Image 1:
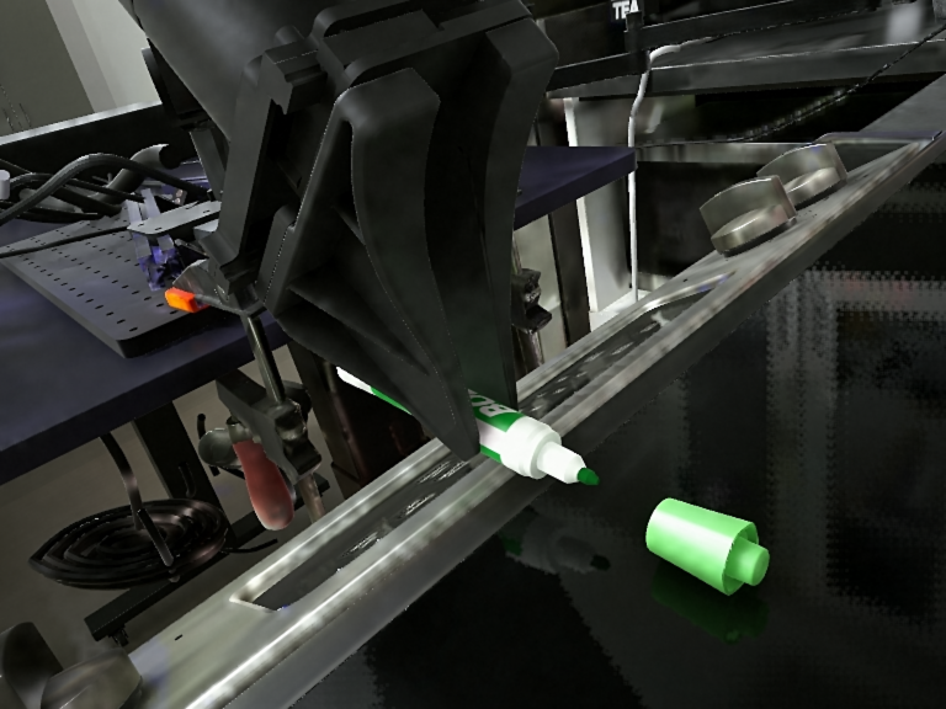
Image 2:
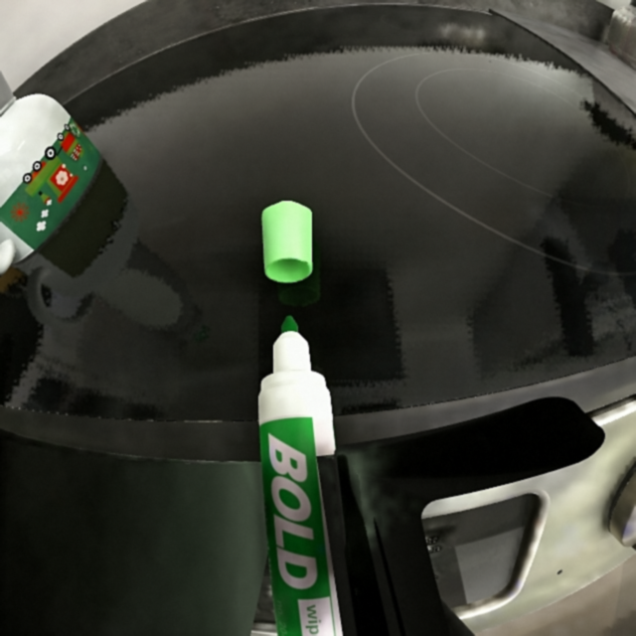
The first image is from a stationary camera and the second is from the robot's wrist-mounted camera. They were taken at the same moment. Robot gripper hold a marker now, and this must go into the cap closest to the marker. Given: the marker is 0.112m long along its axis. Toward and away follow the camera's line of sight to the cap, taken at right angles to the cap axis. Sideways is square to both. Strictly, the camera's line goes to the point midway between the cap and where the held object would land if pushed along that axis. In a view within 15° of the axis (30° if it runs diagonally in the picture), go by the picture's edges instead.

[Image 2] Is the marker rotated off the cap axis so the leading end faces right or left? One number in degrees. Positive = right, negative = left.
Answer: 0
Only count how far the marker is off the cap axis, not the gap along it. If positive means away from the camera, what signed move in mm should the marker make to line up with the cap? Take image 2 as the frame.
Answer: +8 mm
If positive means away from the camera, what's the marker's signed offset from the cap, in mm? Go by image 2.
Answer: -8 mm
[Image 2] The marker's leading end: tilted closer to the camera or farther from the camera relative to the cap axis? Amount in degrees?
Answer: 9° farther
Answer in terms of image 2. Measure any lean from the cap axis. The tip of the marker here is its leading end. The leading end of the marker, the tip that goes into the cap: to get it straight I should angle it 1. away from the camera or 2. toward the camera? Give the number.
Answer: 2
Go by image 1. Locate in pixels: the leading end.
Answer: (598, 482)
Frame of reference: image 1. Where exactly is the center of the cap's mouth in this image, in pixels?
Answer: (661, 524)
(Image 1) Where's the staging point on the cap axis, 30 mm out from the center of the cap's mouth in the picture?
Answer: (576, 487)
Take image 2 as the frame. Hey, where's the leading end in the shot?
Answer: (289, 316)
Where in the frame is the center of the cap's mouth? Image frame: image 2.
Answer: (288, 271)
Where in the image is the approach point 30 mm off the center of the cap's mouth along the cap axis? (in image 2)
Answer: (292, 360)
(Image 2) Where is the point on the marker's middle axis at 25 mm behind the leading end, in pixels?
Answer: (294, 404)
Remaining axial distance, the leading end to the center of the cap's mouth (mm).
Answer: 20 mm
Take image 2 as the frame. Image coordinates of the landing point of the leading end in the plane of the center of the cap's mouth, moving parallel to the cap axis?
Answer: (286, 258)
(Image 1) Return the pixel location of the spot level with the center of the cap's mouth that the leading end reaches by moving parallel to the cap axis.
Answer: (657, 506)
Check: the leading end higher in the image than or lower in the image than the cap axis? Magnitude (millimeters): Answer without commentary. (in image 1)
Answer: 4 mm higher
